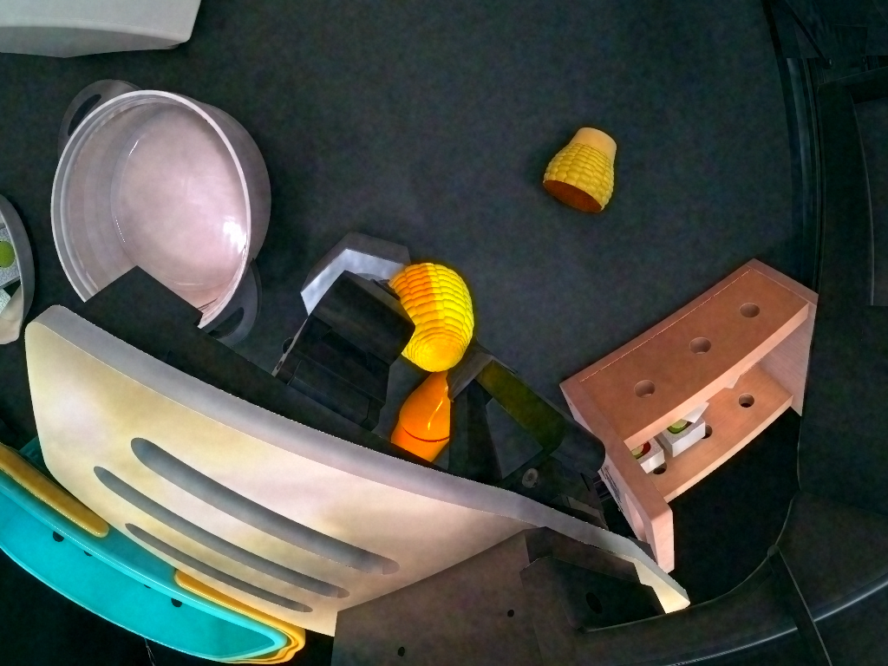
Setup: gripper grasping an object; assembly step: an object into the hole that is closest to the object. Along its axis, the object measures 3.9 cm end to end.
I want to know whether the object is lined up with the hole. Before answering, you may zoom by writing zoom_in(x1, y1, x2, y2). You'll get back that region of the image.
zoom_in(270, 90, 600, 420)
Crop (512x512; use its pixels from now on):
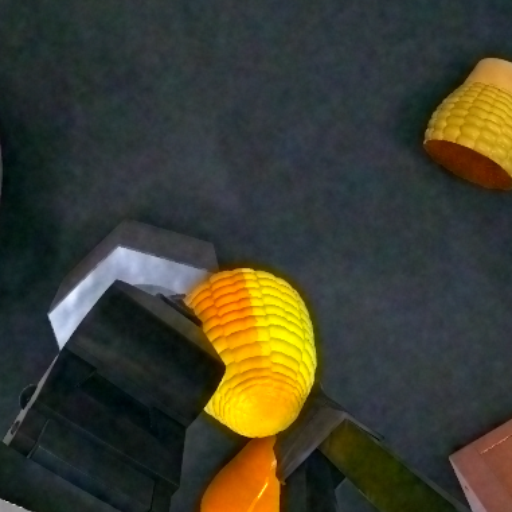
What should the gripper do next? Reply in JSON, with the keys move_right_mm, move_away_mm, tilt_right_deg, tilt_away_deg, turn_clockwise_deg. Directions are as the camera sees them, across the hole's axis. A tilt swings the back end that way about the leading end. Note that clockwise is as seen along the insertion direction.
{"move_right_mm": -29.2, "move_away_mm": 12.7, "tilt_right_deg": -1, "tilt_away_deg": -11, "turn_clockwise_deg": 0}
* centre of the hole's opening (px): (144, 339)
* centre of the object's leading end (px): (241, 322)
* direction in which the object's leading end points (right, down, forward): [-0.18, -0.63, 0.75]
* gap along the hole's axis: 21.4 mm
